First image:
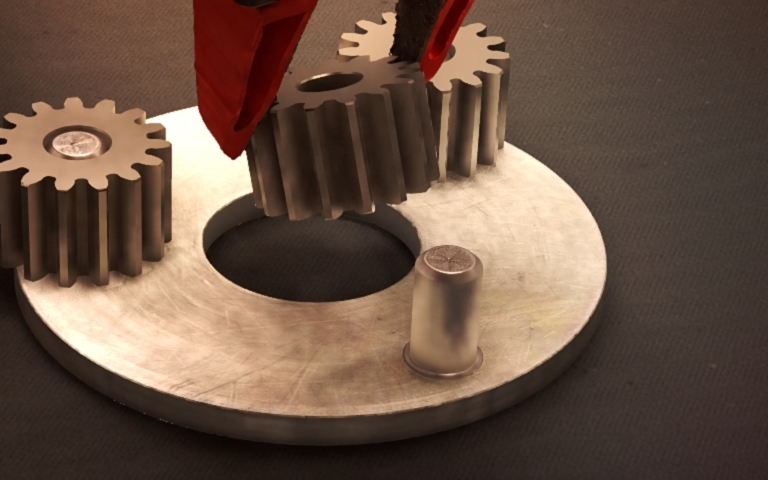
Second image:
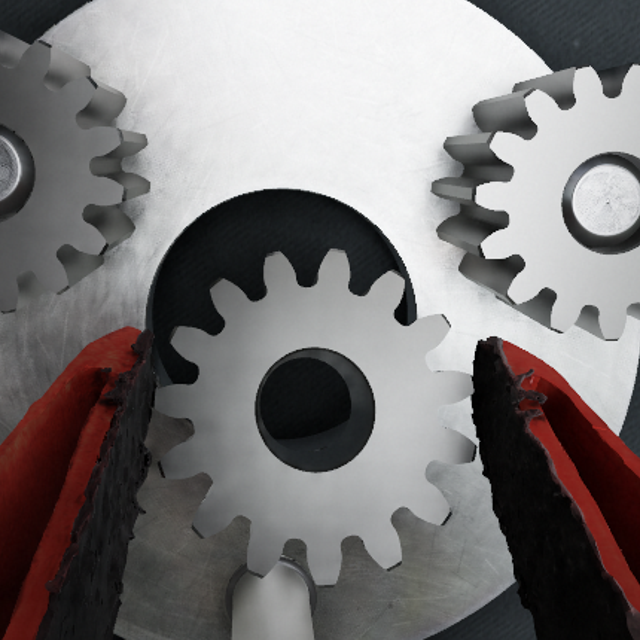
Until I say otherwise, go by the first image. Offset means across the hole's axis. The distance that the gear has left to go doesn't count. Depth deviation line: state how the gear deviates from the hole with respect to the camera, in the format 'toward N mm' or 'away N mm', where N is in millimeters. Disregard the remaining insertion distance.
toward 5.5 mm
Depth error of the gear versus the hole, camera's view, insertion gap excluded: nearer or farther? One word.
nearer
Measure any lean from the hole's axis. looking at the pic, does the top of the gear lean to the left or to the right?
left
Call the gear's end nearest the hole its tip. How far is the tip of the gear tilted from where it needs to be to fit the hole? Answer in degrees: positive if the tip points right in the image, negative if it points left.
+12°
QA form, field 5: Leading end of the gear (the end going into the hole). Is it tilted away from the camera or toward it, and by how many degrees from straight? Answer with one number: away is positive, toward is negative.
-14°
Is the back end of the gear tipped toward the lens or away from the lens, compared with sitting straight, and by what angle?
Away from the lens, 14°
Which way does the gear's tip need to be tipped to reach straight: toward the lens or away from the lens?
Away from the lens, by 14°.
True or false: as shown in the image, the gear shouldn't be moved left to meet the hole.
False
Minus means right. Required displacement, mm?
7.8 mm
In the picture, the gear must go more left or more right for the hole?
More left
